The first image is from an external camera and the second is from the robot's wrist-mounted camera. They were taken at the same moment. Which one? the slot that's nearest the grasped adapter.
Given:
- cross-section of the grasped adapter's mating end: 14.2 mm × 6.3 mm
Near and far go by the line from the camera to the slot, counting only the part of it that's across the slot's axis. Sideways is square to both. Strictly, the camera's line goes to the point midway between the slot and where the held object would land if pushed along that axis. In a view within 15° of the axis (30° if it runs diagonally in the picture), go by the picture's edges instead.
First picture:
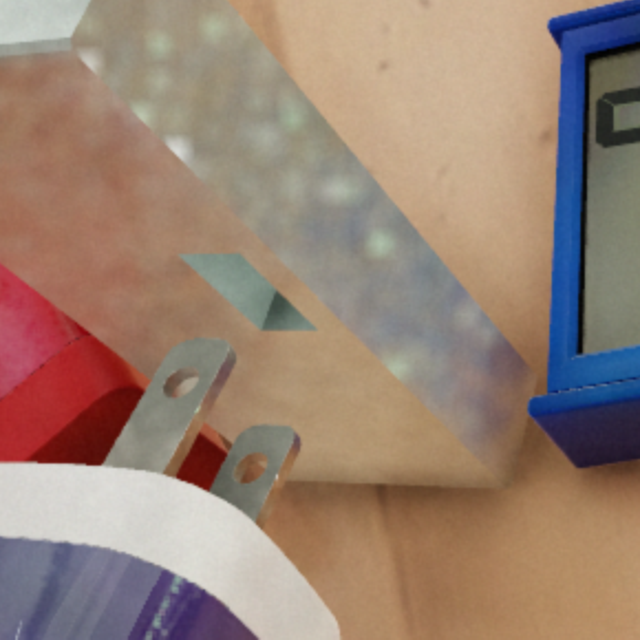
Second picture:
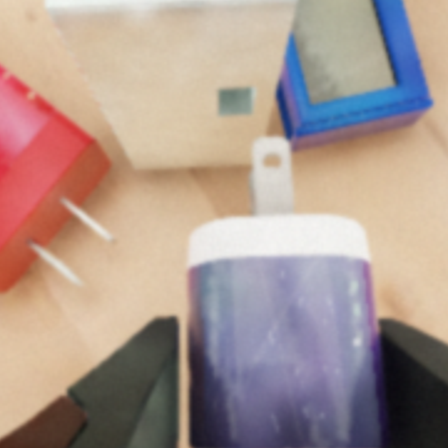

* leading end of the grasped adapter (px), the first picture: [244, 386]
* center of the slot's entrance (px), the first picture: [250, 293]
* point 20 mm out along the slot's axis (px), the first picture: [173, 493]
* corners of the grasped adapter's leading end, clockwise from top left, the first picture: [177, 336], [236, 337], [307, 433], [251, 431]
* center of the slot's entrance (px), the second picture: [236, 102]
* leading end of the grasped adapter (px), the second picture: [267, 154]
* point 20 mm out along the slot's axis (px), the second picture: [240, 206]
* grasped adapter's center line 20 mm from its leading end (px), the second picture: [273, 259]
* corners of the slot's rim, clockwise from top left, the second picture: [217, 88], [256, 86], [252, 114], [218, 116]
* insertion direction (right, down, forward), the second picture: [-0.03, -0.99, 0.14]
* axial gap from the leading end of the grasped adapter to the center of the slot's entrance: 0.011 m
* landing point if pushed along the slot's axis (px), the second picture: [264, 96]
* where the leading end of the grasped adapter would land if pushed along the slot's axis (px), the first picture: [283, 280]
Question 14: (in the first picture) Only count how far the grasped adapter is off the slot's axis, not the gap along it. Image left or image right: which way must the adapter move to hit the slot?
Image left
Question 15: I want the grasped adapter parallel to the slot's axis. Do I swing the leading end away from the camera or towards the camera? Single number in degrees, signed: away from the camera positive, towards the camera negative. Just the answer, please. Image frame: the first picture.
-7
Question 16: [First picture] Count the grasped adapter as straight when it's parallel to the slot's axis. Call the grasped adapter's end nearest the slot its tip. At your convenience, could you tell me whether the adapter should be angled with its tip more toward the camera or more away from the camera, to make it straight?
Toward
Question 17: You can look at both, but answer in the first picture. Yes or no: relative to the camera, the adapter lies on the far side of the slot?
No
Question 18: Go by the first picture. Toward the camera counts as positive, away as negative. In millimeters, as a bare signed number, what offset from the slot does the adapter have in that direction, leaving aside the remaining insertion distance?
5
